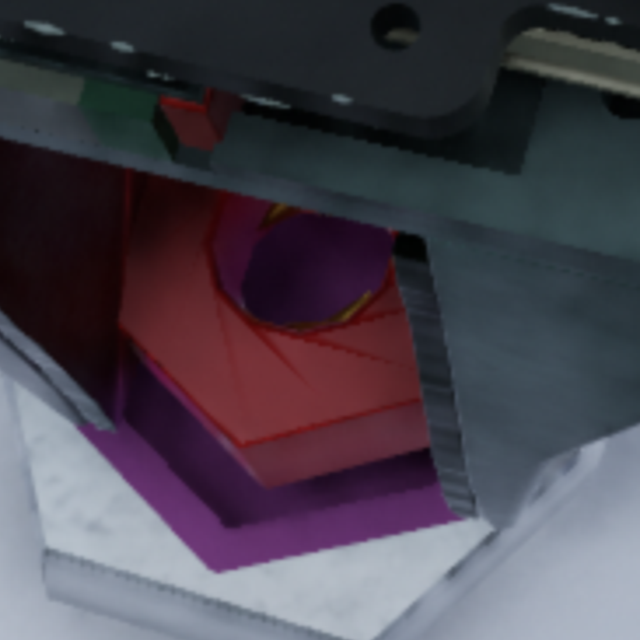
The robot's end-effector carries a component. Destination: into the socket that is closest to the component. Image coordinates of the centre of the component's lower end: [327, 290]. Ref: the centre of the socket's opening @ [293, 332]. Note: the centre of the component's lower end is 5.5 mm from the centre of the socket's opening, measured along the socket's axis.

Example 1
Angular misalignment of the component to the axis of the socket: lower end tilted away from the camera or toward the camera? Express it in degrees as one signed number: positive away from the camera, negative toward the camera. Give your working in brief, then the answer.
Lower end at [327, 290]
10 mm back along its center line: [310, 254]
If it were straight, that would be at [333, 246]
The difference has a component of 9.5 px toward the camera
At about 12.73 px/mm, that's 9.5 / 12.73 = 0.7 mm
Its rear end leans asin(0.7 / 10) = 4° that way, so its lower end points away from the camera
Final answer: +4
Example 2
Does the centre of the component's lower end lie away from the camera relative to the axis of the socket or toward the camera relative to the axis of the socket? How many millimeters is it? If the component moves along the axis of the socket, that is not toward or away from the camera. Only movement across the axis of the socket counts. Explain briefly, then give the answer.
Lower end at [327, 290], socket at [293, 332]
Gap along the axis ≈ 5.5 mm
Pushed straight in, it lands at [325, 313]
Its miss has a component of 23.1 px away from the camera
Scale that way ≈ 12.2 px/mm
Offset = 23.1 / 12.2 = 1.9 mm
Final answer: 1.9 mm away
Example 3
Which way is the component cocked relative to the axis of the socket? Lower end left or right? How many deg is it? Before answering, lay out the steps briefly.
Lower end at [327, 290]
10 mm back along its center line: [310, 254]
If it were straight, that would be at [333, 246]
The difference has a component of 22.3 px left
At about 13.5 px/mm, that's 22.3 / 13.5 = 1.7 mm
Its rear end leans asin(1.7 / 10) = 10° that way, so its lower end points right
Final answer: 10 degrees right
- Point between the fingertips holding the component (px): [317, 291]
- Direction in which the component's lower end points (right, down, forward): [0.09, 0.32, 0.94]
